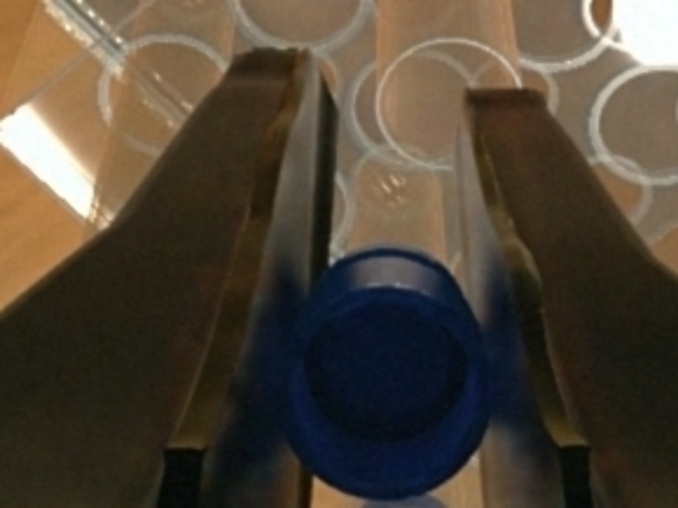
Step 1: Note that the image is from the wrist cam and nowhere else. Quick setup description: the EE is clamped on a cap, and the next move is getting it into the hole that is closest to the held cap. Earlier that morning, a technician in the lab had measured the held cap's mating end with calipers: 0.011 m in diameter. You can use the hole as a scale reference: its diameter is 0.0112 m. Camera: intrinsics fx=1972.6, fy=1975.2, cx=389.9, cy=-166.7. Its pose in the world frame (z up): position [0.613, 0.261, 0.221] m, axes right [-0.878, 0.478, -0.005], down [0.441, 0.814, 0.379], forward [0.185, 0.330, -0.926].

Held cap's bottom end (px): [387, 318]
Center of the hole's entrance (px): [449, 104]
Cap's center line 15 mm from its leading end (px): [384, 386]
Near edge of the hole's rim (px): [449, 41]
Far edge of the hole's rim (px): [450, 165]
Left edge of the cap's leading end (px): [306, 319]
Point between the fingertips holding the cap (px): [385, 56]
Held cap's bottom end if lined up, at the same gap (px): [459, 315]
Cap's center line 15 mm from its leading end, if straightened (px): [386, 468]
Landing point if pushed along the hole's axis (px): [390, 106]
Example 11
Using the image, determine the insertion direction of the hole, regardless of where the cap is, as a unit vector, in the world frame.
[0.00, 0.00, -1.00]
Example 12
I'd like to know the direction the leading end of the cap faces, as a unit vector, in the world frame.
[0.16, 0.31, -0.94]
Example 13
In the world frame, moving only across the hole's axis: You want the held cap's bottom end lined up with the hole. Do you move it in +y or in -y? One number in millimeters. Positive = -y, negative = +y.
-2.1
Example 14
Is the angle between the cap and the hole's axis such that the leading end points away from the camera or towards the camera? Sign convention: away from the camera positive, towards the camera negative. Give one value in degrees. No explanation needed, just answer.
21
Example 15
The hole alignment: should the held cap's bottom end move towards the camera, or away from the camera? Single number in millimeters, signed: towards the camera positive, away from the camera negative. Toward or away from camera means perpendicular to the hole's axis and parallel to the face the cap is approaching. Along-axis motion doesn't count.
0.1
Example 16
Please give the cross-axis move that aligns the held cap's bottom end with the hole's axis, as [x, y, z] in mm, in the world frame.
[-4.3, 2.1, 0.0]
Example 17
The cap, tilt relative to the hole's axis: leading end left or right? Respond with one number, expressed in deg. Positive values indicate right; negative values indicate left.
0
